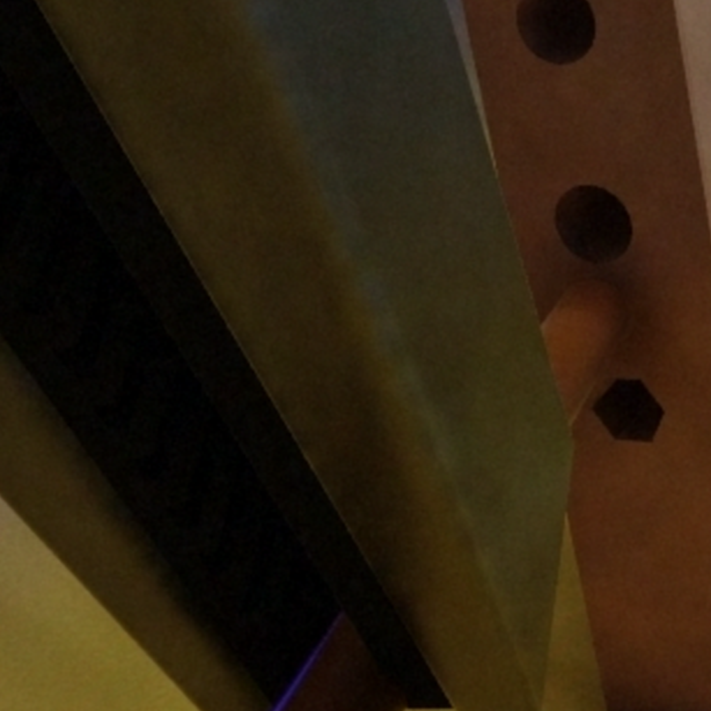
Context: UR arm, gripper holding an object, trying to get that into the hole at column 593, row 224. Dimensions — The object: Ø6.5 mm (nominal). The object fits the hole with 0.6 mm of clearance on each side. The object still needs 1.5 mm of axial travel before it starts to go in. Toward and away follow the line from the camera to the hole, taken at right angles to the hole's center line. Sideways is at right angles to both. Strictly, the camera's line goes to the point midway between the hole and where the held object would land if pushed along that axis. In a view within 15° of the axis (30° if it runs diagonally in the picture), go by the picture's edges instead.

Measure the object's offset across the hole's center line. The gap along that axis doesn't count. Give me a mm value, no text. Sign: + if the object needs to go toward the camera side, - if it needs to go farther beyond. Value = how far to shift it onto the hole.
5.4
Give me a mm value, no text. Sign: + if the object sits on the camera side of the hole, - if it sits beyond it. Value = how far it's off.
-5.4
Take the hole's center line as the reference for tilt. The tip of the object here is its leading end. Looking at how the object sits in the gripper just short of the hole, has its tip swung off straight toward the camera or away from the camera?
Its tip has swung 14° away from the camera.
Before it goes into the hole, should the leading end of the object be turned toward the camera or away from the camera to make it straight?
toward
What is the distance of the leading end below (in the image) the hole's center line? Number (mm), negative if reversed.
5.8
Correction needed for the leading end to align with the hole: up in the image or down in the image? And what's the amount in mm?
5.8 mm up
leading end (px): [596, 310]
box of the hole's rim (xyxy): [554, 184, 632, 263]
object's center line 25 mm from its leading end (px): [532, 410]
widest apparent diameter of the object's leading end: 71 px
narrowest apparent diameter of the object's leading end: 66 px
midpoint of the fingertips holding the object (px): [385, 550]
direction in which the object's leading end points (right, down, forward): [0.26, -0.31, 0.92]
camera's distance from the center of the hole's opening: 16.6 cm
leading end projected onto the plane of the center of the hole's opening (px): [602, 303]
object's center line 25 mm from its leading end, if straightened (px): [469, 440]
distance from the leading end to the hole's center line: 7.9 mm
